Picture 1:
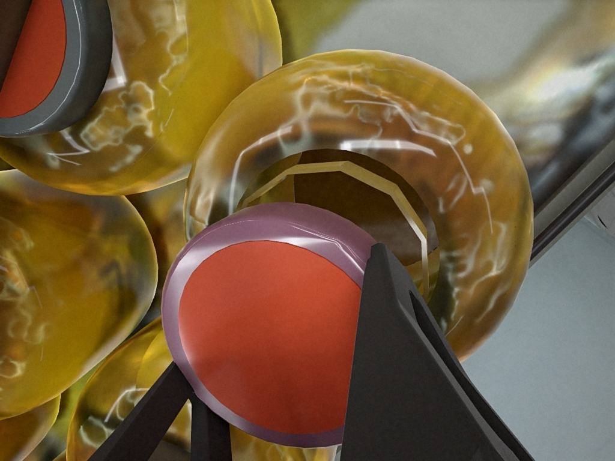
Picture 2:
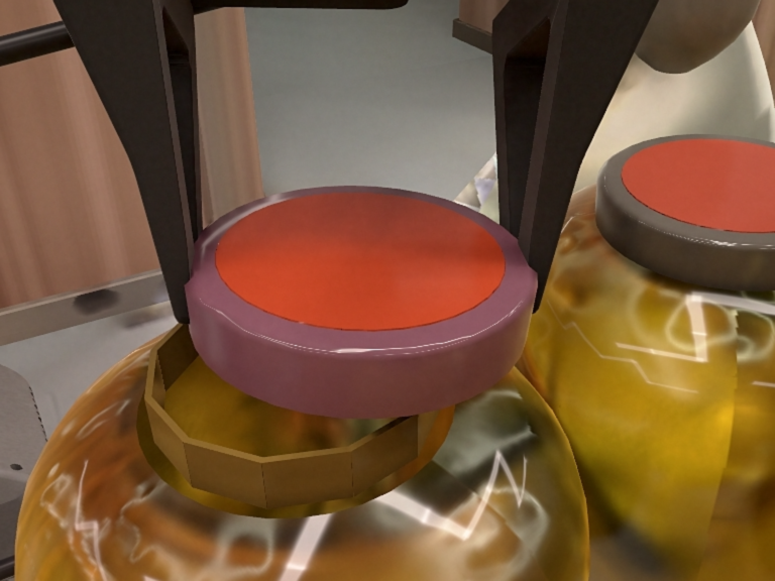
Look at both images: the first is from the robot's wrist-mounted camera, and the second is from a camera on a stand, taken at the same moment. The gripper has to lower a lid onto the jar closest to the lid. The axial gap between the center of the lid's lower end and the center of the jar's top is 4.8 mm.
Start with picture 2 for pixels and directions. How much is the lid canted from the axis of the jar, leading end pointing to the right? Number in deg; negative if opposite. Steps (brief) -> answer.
Leading end at [359, 311]
10 mm back along its center line: [360, 271]
If it were straight, that would be at [357, 272]
The difference has a component of 2.8 px to the right
At about 4.74 px/mm, that's 2.8 / 4.74 = 0.6 mm
Its back end leans asin(0.6 / 10) = 3° that way, so its leading end points to the left
Final answer: -3

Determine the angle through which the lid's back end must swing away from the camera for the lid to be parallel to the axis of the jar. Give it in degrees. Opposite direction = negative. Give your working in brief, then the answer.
If it were straight, the lid would be seen about 56° from end-on
It's seen about 58° from end-on
Its back end leans 58 - 56 = 2° further from the camera, so its leading end points nearer to the camera
Final answer: -2

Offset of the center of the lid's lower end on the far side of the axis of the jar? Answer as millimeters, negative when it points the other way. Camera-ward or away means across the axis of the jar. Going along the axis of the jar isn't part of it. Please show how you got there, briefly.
Picture 2: leading end at [359, 311], jar at [295, 356]
Picture 1: leading end at [293, 317], jar at [322, 269]
Let g be the gap along the axis, d the offset away from picture 2's camera, and s the offset to the right in picture 2
s ≈ 14.3 mm
In picture 2 it looks 8.2 mm out along the axis: 0.8 g + 0.6 d - 0.03 s = 8.2
In picture 1 it looks 0.5 mm across the axis (right is positive): 0.89 d - 0.46 s = 0.5
Solving: g = 4.8 mm, d = 8.0 mm
Final answer: 8.0
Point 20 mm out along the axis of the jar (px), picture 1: [305, 295]
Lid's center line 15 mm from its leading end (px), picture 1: [275, 343]
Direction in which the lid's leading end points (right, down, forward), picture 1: [0.28, -0.31, 0.91]
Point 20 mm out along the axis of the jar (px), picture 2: [287, 276]
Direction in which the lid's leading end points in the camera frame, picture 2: [-0.04, 0.86, 0.51]
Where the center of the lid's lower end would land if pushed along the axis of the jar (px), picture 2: [360, 330]
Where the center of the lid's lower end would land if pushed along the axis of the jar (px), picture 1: [297, 310]
